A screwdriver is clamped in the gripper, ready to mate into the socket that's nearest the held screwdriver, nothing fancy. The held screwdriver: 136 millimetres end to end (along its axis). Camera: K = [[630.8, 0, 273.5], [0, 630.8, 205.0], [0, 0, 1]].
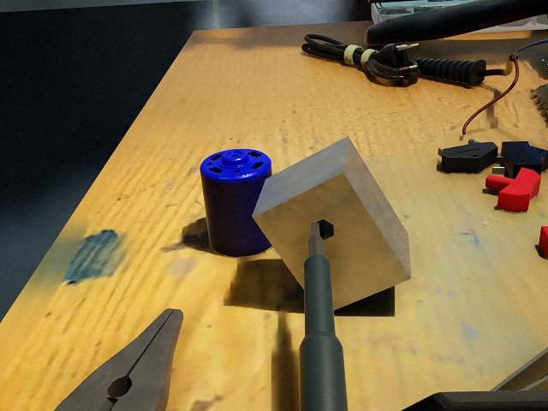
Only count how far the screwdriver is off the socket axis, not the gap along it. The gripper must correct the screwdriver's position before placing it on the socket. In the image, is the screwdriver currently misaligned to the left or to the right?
To the left

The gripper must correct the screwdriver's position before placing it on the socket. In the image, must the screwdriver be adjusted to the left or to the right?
To the right

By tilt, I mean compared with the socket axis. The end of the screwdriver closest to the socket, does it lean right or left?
It leans left.

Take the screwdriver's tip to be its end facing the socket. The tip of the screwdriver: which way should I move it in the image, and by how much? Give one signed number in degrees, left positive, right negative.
-8°

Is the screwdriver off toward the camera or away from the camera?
toward the camera

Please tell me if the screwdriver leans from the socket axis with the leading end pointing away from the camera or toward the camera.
toward

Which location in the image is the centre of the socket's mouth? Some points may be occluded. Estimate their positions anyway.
(323, 229)

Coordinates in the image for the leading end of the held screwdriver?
(314, 223)

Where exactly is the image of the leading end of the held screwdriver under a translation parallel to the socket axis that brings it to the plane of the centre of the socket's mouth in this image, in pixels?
(315, 219)
